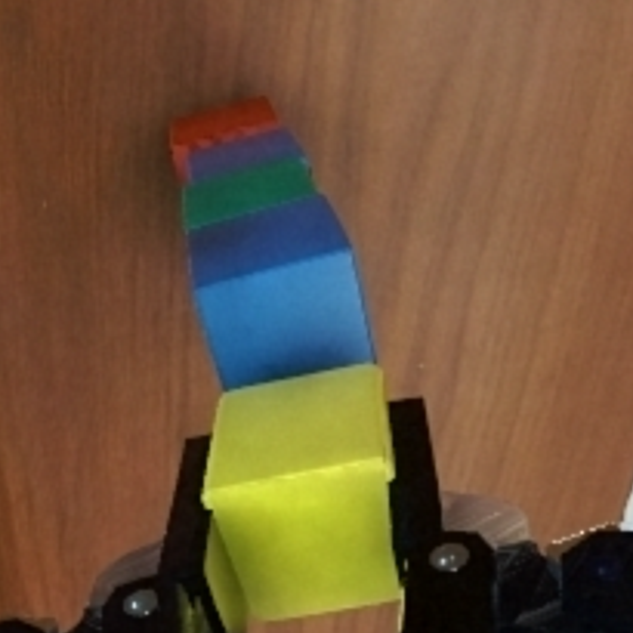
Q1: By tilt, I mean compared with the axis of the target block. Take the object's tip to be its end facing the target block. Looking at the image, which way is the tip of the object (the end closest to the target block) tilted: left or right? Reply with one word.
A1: right
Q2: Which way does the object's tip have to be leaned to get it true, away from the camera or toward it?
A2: Toward
